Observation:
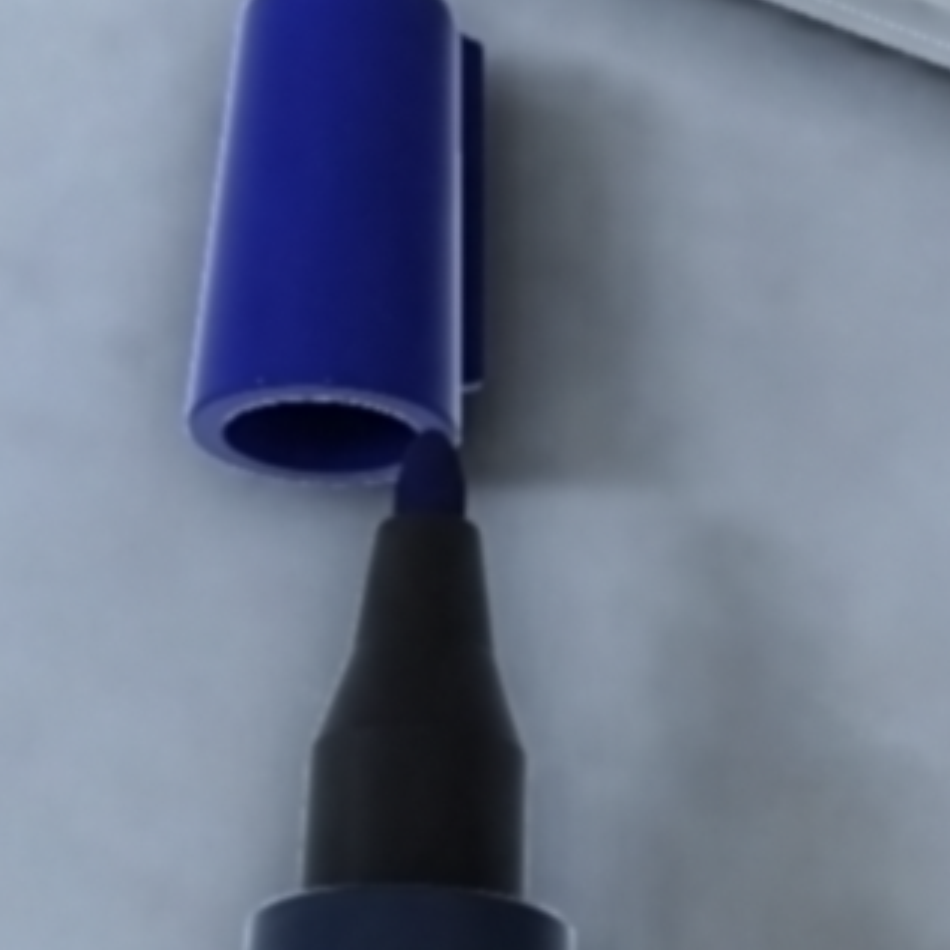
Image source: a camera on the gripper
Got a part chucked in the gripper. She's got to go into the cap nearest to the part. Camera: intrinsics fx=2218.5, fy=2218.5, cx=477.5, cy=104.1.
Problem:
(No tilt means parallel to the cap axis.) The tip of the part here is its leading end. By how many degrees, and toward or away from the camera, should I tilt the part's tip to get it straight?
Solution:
3 degrees, toward the camera.
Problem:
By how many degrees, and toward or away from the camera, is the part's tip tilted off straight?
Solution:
3 degrees, away from the camera.
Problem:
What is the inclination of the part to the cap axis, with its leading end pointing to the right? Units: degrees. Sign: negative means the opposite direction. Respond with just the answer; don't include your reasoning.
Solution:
0
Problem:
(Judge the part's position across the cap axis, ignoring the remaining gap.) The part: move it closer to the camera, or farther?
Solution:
Farther
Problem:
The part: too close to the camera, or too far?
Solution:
Too close
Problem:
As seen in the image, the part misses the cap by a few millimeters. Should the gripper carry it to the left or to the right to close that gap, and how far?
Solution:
To the left, 7 mm
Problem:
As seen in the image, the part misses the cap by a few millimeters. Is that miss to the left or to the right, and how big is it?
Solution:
To the right, 7 mm
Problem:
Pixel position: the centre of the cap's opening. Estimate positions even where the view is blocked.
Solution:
(322, 437)
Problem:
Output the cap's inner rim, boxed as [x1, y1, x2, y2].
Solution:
[221, 399, 422, 473]
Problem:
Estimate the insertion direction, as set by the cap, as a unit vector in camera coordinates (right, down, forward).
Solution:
[0.03, -0.87, 0.50]
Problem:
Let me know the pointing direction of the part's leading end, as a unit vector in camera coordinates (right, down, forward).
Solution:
[0.03, -0.84, 0.54]
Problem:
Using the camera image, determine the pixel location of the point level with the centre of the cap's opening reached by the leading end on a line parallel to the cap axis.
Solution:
(434, 388)
